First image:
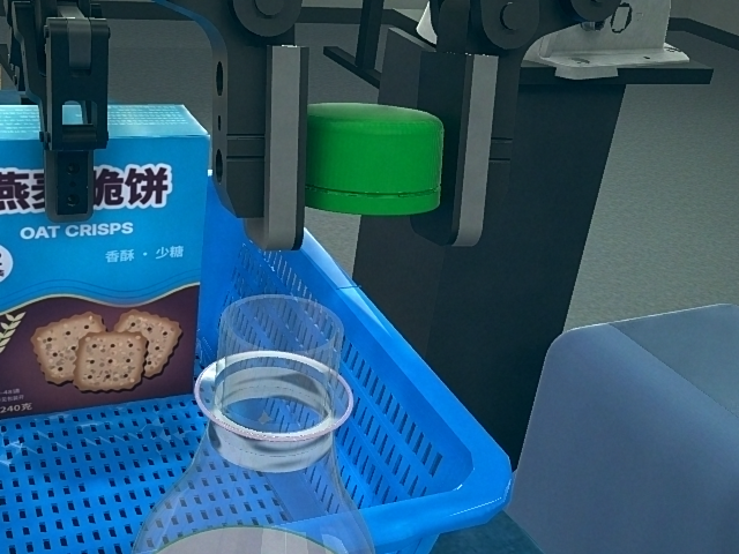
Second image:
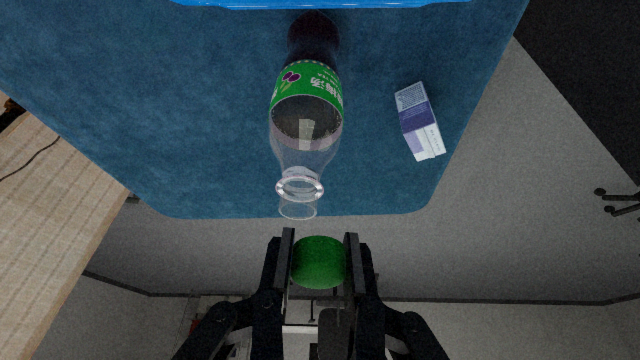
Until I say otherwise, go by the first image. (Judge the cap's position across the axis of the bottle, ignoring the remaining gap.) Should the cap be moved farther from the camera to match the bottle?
No
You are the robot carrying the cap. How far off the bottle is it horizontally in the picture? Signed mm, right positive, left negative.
+12.5 mm
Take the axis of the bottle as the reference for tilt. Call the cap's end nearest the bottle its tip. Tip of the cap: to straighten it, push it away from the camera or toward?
Away
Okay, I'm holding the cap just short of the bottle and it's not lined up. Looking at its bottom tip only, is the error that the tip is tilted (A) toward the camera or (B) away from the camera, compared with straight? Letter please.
A
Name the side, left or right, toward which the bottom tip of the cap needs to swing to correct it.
left
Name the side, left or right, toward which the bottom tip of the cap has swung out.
right
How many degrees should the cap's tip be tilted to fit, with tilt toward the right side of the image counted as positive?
-4.1°
